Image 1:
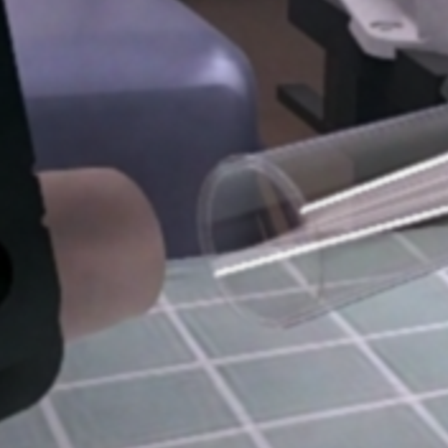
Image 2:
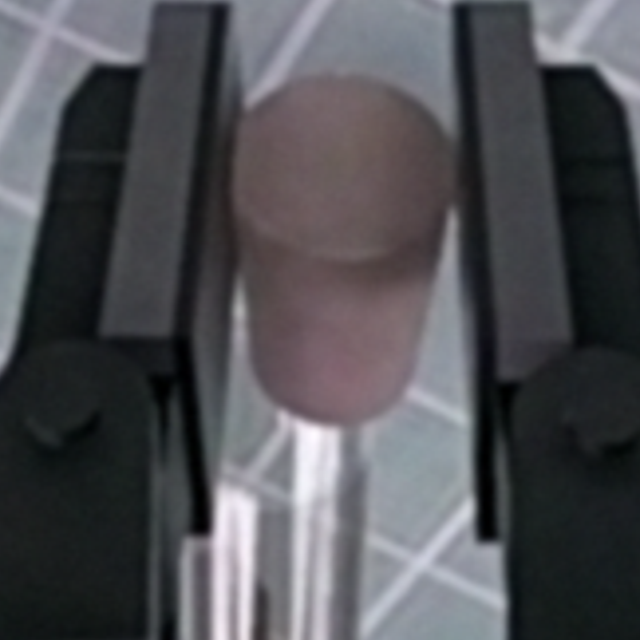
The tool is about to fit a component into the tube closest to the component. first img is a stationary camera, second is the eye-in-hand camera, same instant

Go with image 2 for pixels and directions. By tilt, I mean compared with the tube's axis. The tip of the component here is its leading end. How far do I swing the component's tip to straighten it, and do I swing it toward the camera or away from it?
3°, toward the camera

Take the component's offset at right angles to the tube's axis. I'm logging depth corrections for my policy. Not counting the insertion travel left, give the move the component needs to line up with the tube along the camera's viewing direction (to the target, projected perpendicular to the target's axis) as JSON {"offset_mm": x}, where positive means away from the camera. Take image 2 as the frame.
{"offset_mm": 3.0}

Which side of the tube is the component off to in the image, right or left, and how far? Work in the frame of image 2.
Right, 4.9 mm
